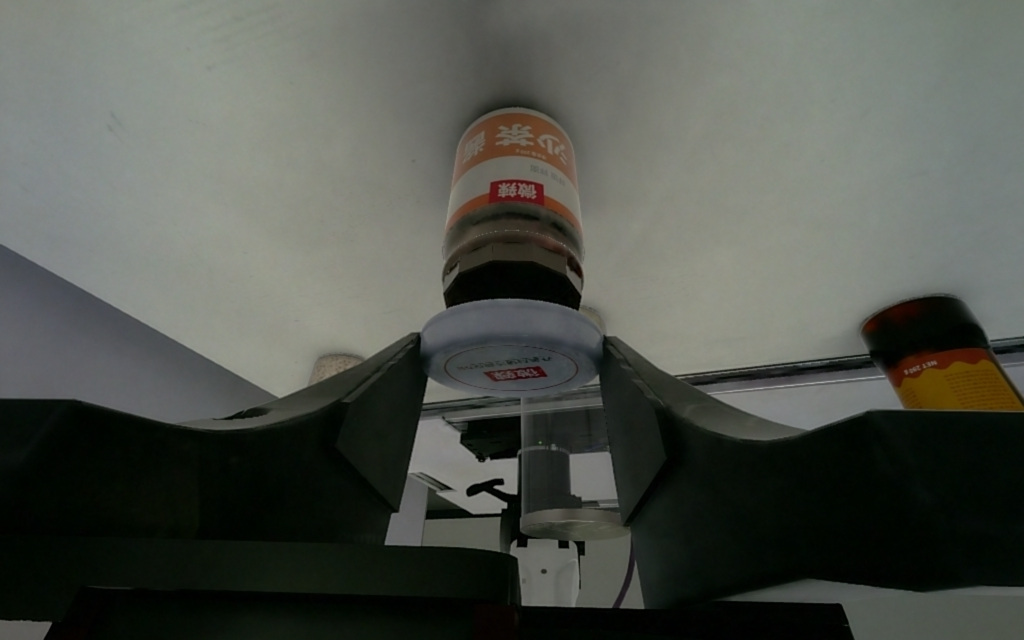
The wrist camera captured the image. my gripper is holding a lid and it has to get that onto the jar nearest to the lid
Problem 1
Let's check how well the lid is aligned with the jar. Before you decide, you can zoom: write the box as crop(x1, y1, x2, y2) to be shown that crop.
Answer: crop(330, 140, 640, 450)
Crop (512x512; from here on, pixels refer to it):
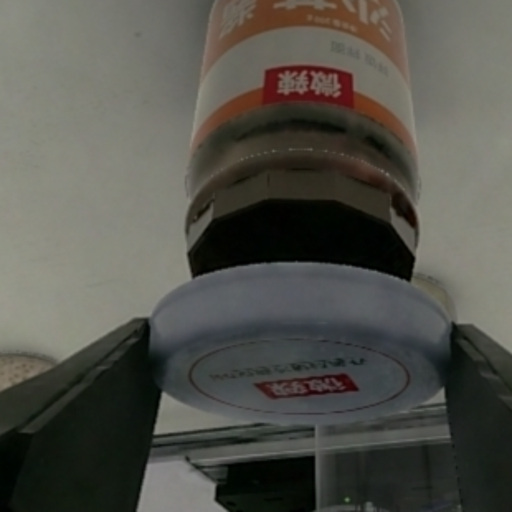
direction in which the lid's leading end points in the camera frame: [0.01, -0.90, 0.44]
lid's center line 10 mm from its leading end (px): (299, 378)
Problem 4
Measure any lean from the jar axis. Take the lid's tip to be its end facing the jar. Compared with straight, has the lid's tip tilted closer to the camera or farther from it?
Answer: Closer to the camera.
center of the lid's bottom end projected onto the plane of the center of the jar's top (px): (302, 244)
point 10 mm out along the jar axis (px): (299, 308)
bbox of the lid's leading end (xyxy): [150, 260, 451, 382]
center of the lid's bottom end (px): (300, 333)
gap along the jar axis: 23.9 mm
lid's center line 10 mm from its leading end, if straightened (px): (299, 375)
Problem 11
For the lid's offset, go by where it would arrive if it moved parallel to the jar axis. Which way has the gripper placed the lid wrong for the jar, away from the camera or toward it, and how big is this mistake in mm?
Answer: Toward the camera, 11.6 mm.
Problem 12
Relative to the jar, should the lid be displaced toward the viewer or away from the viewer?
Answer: Away from the viewer
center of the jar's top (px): (300, 274)
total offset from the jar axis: 11.6 mm
